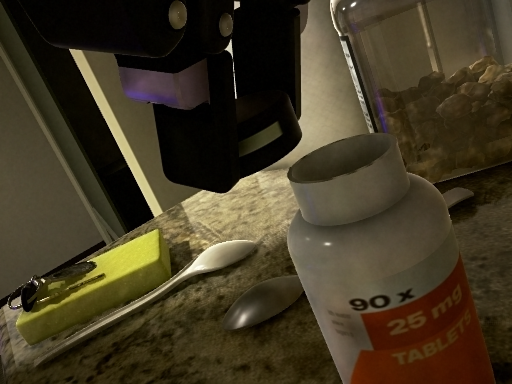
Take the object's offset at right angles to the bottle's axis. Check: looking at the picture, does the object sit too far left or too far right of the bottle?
Too far left
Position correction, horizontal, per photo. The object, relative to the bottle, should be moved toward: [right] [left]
Right
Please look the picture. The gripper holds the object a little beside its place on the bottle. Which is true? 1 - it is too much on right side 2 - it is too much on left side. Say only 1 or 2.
2
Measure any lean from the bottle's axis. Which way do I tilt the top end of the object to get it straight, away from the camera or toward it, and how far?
Away from the camera, 3.2 degrees
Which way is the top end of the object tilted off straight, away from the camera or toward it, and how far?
Toward the camera, 3.2 degrees
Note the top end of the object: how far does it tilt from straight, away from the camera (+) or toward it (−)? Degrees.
-3.2°
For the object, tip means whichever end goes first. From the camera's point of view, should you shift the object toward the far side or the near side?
The near side
